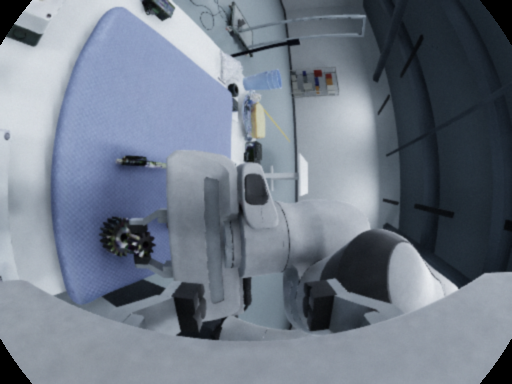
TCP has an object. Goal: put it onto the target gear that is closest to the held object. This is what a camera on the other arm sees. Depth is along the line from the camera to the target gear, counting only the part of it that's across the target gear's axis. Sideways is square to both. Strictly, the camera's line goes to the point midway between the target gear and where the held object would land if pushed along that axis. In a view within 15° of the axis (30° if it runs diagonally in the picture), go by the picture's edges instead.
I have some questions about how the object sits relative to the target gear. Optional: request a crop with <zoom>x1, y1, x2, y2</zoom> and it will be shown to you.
<zoom>80, 210, 180, 310</zoom>
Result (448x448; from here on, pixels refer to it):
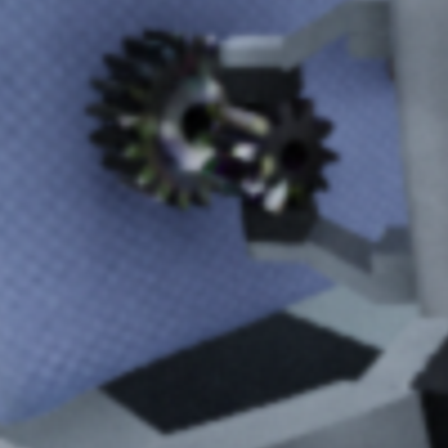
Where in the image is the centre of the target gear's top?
[199, 124]
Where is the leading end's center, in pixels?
[241, 139]
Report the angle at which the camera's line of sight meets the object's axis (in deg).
34.1°
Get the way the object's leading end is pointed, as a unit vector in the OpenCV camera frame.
[-0.92, 0.00, 0.39]
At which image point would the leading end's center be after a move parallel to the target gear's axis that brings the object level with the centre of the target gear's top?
[194, 126]
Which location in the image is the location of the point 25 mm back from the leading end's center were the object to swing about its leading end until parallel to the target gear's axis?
[299, 155]
